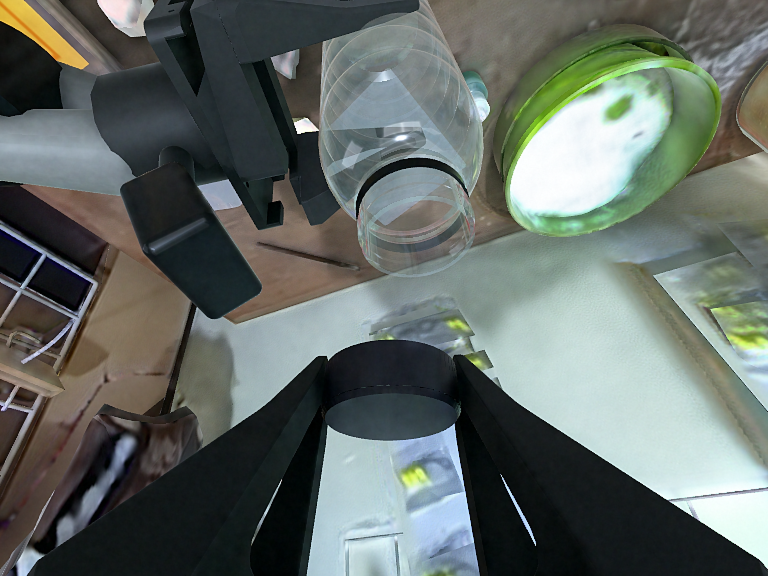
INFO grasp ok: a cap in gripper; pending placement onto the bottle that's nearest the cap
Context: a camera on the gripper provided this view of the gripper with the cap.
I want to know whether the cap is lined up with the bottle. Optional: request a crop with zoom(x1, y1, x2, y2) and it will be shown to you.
zoom(200, 166, 610, 576)
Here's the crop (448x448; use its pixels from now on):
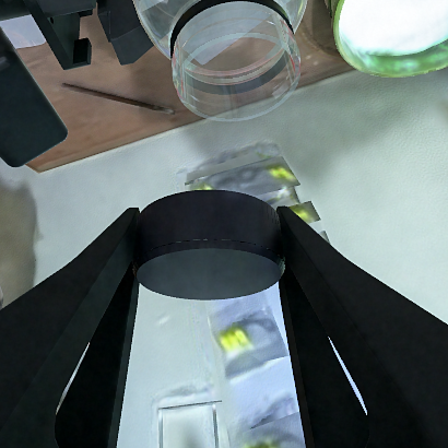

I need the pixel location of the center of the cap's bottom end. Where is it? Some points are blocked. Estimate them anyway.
x=207, y=226

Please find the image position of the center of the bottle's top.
x=238, y=82

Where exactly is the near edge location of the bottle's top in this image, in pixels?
x=234, y=33

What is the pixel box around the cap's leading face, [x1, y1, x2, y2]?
[136, 189, 279, 254]

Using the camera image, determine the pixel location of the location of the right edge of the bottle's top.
x=301, y=73

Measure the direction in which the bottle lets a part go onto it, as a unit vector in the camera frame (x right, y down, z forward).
[-0.08, -0.79, 0.60]

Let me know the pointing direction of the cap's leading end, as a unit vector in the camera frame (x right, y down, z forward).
[-0.01, -0.78, 0.63]

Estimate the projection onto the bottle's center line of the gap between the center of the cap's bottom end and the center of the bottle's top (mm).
36.2

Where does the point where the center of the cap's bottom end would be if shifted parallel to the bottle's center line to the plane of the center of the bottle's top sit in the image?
x=197, y=122

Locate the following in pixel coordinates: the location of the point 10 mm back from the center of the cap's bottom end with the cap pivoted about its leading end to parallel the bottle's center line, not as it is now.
x=211, y=262

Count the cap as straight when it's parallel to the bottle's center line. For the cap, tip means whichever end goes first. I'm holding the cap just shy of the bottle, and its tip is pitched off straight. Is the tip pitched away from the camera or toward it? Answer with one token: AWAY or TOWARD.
AWAY

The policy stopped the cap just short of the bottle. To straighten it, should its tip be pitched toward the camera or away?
Its tip should be pitched toward the camera.

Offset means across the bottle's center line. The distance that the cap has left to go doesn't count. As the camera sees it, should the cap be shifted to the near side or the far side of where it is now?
the near side

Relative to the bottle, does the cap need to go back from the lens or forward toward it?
Forward toward the lens, 16.1 mm.

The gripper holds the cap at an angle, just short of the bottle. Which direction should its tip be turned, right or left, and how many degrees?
Left, 4 degrees

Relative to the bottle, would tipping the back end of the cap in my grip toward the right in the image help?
Yes
